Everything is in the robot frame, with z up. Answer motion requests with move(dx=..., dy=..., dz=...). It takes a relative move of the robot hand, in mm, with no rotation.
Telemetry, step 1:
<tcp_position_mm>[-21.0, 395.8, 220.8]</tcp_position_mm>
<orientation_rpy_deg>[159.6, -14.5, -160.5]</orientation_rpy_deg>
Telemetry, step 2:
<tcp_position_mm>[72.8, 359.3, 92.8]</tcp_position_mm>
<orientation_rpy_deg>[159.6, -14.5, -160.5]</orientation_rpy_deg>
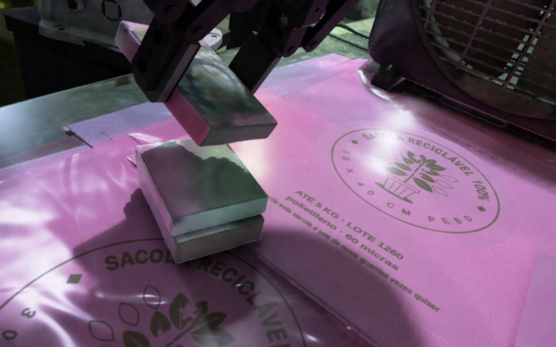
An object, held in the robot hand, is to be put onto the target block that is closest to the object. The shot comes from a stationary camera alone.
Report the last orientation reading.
[159.6, -14.5, -160.5]
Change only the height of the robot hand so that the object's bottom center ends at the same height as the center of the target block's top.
move(dx=0.0, dy=0.0, dz=-46.9)
